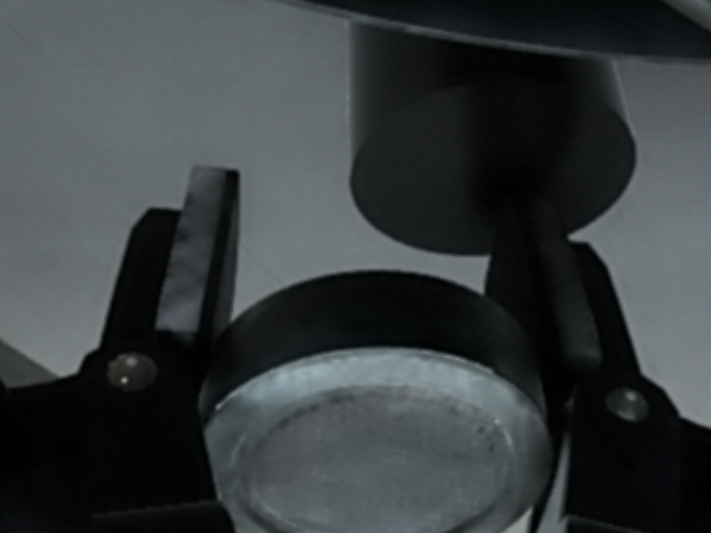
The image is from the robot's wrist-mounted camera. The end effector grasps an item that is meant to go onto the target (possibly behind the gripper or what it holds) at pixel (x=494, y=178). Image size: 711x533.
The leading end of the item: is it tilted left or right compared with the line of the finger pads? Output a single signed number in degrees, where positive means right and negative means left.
-1

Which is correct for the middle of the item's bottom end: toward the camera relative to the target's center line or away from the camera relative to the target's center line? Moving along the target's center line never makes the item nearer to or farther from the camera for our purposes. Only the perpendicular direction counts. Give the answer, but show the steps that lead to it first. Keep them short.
Leading end at (369, 394), target at (494, 178)
Gap along the axis ≈ 33.4 mm
Pushed straight on, it lands at (360, 176)
Its miss has a component of 14.6 px toward the camera
Scale that way ≈ 4.37 px/mm
Offset = 14.6 / 4.37 = 3.3 mm
Final answer: toward

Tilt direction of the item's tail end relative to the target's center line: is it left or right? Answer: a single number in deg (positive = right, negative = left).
1

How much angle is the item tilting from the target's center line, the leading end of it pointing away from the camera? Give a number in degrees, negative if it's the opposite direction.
15
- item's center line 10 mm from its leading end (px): (373, 459)
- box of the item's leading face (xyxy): [201, 270, 537, 491]
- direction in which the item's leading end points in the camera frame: [-0.04, -0.65, 0.76]
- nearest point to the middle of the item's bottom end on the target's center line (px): (523, 393)
